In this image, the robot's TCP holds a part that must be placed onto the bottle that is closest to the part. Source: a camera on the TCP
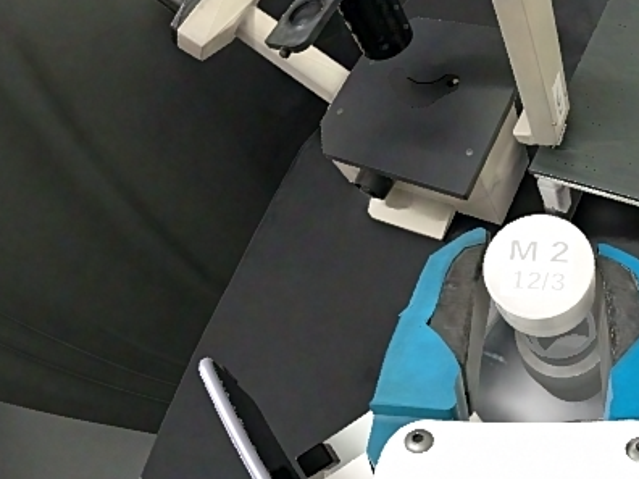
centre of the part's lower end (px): x=544, y=286
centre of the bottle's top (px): x=558, y=317
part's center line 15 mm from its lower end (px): x=541, y=274
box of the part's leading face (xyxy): [494, 239, 596, 336]
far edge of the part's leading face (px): x=529, y=242
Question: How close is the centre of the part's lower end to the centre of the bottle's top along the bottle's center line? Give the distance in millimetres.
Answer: Hard to tell when looking along the axis: probably 6 to 27 mm. A look from the side would help.
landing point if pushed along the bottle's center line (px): x=547, y=293
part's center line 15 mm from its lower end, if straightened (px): x=540, y=274
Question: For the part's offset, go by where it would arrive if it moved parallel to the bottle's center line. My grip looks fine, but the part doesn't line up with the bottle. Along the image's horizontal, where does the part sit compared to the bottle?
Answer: To the left of it.
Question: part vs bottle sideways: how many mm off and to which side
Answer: 1.1 mm, left
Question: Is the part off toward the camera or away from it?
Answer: away
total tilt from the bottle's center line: 1 degree
